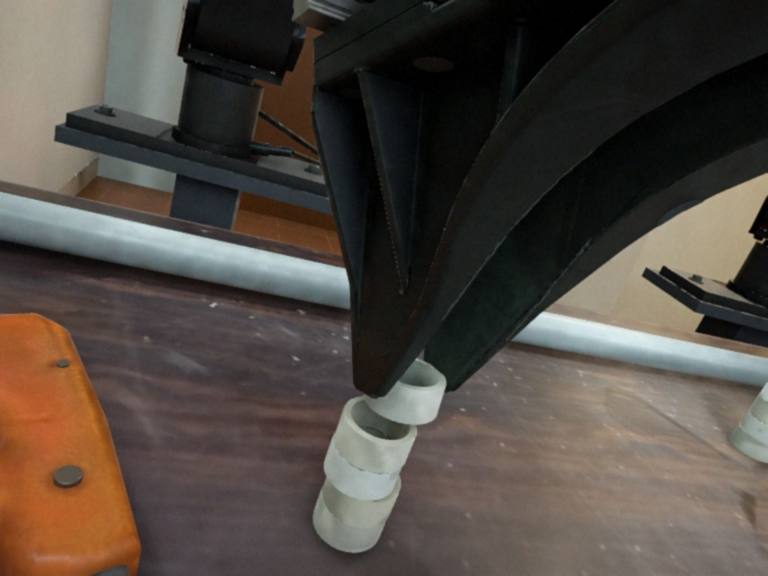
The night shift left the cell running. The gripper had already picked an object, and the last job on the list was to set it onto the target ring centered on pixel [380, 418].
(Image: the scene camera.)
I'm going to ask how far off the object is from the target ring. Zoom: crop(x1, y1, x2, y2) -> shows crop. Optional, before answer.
crop(300, 300, 470, 470)
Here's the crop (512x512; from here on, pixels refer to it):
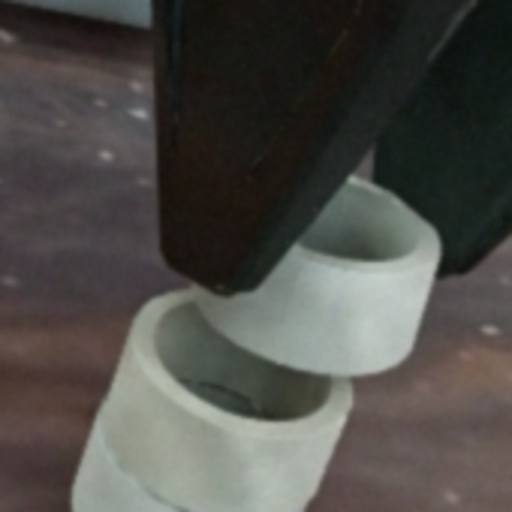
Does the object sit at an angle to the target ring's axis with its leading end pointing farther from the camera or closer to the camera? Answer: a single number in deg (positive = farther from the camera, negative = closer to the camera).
-4.1
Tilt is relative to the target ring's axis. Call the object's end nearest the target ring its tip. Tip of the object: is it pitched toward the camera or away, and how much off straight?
Toward, 4.1°
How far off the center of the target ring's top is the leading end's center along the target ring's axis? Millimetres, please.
3 mm
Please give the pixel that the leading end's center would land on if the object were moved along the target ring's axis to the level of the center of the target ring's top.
[290, 342]
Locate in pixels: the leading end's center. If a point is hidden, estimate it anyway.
[301, 312]
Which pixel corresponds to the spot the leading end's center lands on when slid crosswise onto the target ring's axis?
[255, 327]
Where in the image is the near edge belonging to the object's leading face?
[282, 366]
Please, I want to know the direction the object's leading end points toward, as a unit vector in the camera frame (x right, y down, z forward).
[-0.24, 0.93, 0.28]
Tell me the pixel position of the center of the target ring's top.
[243, 357]
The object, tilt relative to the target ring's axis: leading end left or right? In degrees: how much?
4.5 degrees right
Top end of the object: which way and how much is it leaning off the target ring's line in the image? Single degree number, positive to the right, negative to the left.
-4.5°
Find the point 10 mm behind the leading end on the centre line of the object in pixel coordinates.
[328, 217]
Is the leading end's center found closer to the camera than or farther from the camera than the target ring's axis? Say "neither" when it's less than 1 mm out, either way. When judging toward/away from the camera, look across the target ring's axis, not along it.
farther
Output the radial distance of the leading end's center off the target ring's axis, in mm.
6
